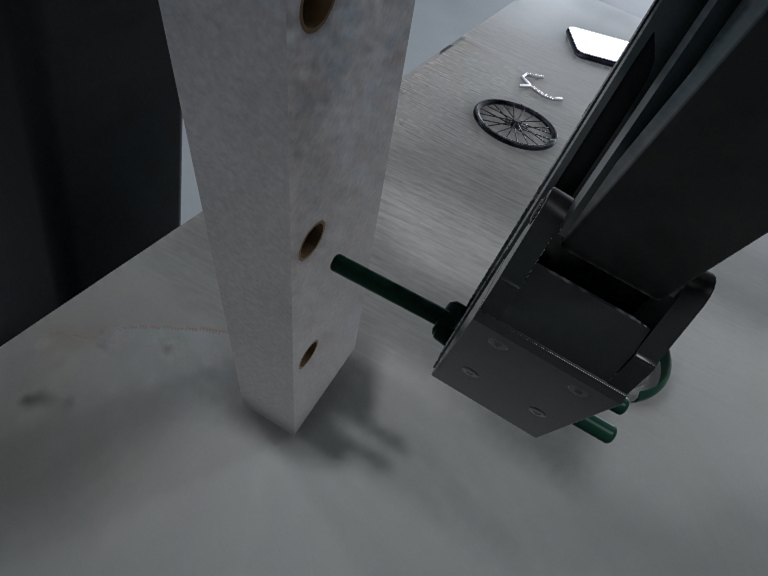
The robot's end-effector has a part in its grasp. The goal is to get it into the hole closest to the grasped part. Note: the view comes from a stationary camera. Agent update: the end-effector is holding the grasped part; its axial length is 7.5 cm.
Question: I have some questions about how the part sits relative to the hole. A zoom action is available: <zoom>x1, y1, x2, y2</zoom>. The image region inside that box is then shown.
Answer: <zoom>230, 170, 420, 360</zoom>
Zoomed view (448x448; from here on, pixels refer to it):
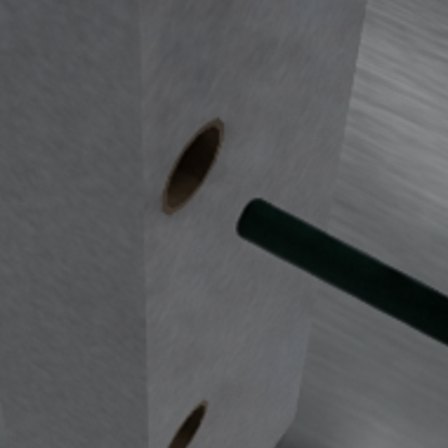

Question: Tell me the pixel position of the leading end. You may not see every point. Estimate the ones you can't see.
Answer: [242, 213]

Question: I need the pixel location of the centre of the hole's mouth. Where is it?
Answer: [193, 167]

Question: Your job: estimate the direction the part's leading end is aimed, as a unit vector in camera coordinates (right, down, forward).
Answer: [-0.87, -0.49, 0.11]

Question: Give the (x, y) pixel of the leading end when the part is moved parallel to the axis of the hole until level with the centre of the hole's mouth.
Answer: [194, 187]

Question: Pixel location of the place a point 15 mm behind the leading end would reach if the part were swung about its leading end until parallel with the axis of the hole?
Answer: [372, 285]

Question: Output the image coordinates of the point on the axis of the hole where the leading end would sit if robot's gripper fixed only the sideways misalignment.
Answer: [242, 194]

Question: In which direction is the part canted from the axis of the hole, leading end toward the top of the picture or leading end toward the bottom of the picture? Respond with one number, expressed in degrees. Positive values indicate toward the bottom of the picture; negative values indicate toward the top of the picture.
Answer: 0

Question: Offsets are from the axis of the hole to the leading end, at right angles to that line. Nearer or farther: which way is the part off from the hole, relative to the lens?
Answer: Farther
